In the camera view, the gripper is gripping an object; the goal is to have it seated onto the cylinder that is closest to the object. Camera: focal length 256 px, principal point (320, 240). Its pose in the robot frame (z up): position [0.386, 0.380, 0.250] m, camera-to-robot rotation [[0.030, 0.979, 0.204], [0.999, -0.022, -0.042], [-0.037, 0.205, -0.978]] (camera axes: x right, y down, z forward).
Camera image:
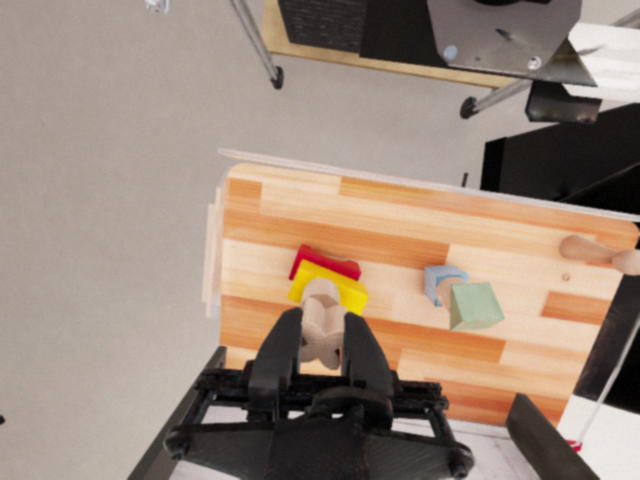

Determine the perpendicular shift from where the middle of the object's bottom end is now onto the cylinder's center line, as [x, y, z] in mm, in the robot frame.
[5.9, -2.4, 0.0]
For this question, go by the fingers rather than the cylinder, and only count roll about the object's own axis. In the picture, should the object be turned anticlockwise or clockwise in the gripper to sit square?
anticlockwise
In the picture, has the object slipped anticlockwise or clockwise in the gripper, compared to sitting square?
clockwise
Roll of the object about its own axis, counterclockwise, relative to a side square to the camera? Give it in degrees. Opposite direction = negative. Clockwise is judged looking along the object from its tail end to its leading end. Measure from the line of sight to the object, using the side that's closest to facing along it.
-11
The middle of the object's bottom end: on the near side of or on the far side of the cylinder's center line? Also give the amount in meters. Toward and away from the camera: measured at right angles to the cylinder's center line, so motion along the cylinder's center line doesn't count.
near side, 0.0061 m
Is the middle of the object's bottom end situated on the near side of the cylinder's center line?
yes
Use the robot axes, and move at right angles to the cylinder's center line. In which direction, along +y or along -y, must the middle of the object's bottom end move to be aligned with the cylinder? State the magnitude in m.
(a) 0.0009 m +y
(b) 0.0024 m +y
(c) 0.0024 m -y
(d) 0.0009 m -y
c
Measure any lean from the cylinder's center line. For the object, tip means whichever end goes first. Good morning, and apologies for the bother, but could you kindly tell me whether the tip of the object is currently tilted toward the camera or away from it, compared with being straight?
Toward
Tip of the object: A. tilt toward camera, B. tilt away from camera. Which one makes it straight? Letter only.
B
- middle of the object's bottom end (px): (322, 319)
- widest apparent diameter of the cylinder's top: 41 px
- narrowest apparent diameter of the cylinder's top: 38 px
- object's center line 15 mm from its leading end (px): (321, 335)
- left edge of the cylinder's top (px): (298, 311)
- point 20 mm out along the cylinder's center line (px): (318, 328)
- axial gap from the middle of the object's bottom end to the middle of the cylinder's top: 0.0198 m
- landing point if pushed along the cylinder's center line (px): (322, 304)
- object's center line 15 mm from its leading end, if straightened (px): (321, 333)
